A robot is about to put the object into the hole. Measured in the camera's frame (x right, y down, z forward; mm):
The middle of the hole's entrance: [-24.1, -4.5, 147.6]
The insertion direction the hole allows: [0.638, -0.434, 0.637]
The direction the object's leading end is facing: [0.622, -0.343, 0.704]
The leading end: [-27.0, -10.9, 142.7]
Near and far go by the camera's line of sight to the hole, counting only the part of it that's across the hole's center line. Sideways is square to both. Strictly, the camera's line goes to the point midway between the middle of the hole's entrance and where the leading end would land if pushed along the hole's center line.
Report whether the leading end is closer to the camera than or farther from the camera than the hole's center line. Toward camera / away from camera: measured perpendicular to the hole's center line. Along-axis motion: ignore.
Closer
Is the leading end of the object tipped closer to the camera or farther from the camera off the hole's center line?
Farther
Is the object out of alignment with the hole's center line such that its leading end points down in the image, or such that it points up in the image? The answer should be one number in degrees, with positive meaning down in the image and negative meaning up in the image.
5
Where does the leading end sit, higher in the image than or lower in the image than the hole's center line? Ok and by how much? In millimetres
8 mm higher
